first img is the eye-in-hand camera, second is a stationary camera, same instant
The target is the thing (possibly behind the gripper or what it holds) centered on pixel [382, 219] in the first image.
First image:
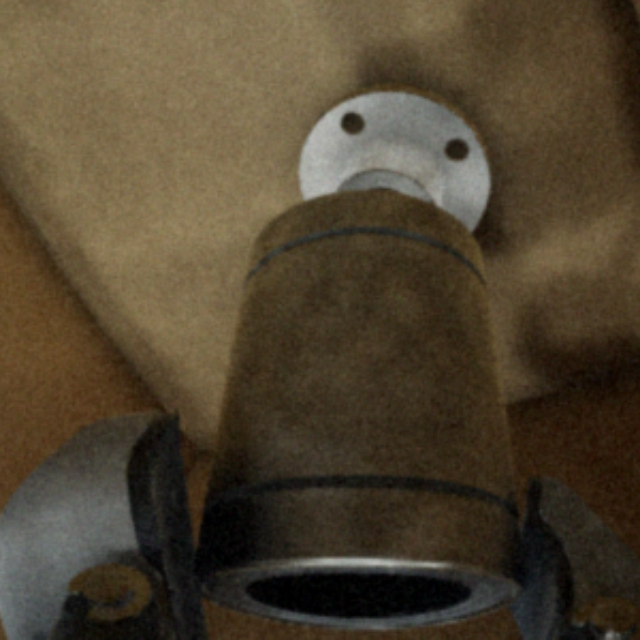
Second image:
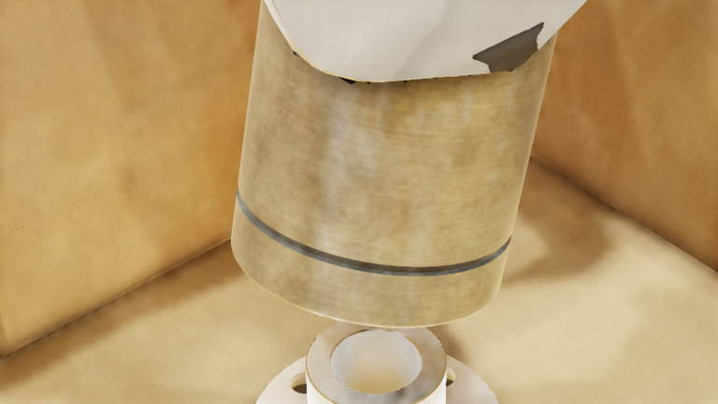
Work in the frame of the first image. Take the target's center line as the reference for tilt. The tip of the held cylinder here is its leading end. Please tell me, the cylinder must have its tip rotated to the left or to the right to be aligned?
To the right.
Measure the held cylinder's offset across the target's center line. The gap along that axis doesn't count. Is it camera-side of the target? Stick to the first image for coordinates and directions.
Yes.
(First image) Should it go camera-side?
No.
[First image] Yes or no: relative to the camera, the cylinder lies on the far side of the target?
No
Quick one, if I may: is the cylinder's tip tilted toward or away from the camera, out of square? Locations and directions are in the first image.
Toward
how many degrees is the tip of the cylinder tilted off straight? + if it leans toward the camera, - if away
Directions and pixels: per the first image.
+10°
